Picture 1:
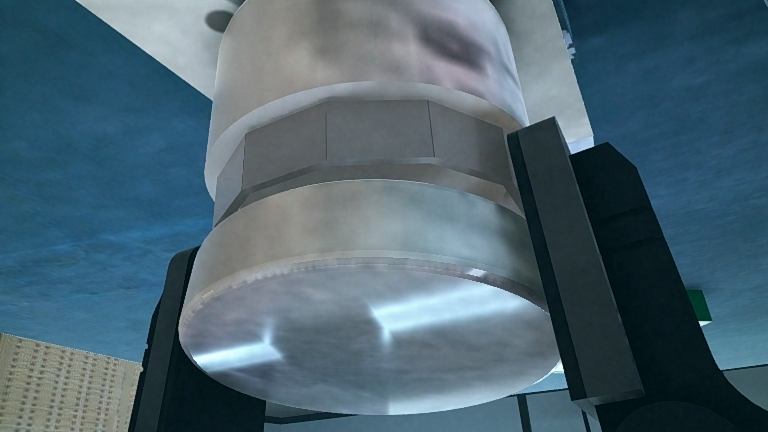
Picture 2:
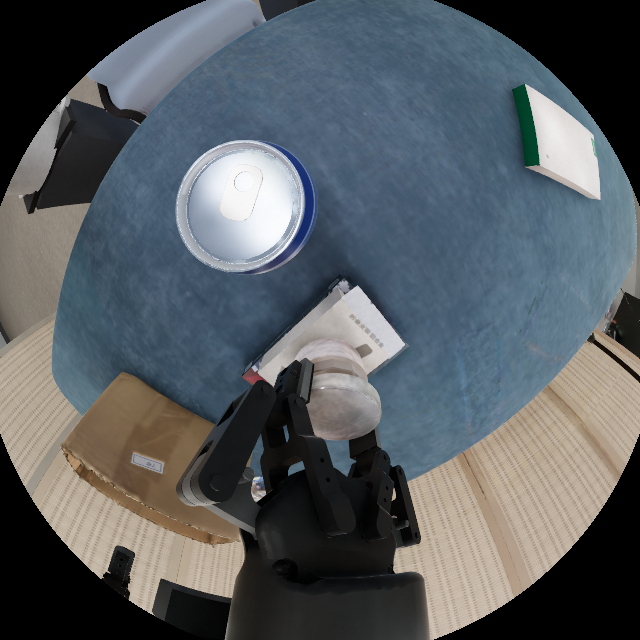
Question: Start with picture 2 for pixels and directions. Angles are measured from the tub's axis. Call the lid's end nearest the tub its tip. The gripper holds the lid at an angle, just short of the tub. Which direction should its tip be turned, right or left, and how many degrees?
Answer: Left, 8 degrees
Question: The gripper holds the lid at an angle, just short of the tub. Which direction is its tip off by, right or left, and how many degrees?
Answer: Right, 8 degrees
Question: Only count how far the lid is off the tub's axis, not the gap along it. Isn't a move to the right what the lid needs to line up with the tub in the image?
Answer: No
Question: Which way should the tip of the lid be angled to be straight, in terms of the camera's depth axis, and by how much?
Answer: Away from the camera, 5°
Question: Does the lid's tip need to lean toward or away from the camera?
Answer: It needs to lean away from the camera.
